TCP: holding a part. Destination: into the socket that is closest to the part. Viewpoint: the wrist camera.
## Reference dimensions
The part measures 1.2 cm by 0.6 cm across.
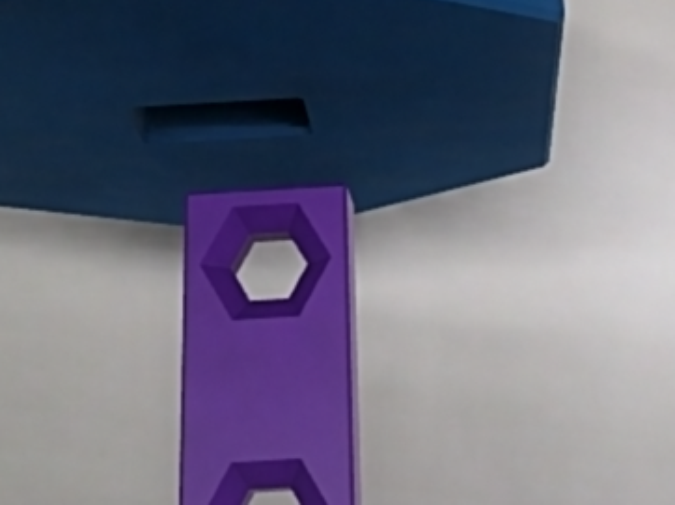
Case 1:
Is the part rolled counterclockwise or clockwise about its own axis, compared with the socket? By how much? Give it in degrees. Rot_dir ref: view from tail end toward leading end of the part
Counterclockwise, 1 degree
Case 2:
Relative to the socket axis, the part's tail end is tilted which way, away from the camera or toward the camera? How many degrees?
Away, 3 degrees
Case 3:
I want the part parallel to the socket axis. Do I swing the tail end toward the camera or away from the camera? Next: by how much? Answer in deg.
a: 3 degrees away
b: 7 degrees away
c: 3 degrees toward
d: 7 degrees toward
c
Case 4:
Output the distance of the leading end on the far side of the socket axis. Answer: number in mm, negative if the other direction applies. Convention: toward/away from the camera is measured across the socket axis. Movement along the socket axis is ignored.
-7
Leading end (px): [271, 197]
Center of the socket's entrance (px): [221, 121]
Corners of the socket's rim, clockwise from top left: [123, 107], [302, 97], [313, 134], [144, 144]
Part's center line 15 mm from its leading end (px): [271, 401]
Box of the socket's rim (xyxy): [123, 97, 313, 144]
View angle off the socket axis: 68 degrees
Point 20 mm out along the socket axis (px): [216, 368]
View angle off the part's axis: 75 degrees
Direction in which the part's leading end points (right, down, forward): [-0.05, -0.91, 0.40]
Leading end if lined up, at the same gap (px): [219, 224]
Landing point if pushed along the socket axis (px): [271, 90]
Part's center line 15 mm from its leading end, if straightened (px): [270, 399]
